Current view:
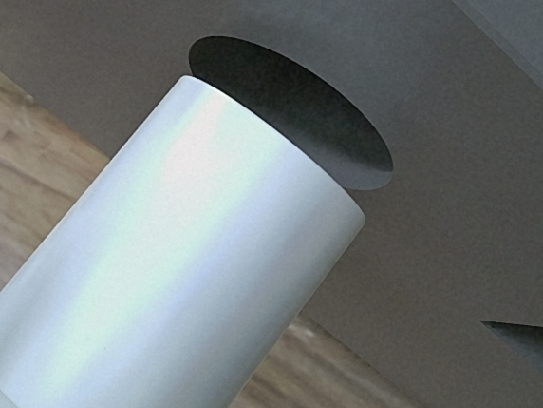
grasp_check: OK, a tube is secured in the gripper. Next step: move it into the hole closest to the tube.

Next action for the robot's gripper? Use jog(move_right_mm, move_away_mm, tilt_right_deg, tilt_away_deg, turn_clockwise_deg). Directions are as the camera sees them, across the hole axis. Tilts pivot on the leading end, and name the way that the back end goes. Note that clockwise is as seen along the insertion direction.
jog(-0.9, 2.1, 4, -12, 0)
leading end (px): (273, 149)
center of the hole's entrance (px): (287, 117)
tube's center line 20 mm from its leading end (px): (184, 262)
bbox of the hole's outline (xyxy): [188, 36, 392, 189]
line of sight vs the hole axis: 68°
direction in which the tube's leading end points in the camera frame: [0.61, -0.76, 0.23]
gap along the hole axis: 6.3 mm
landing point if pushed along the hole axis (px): (295, 116)
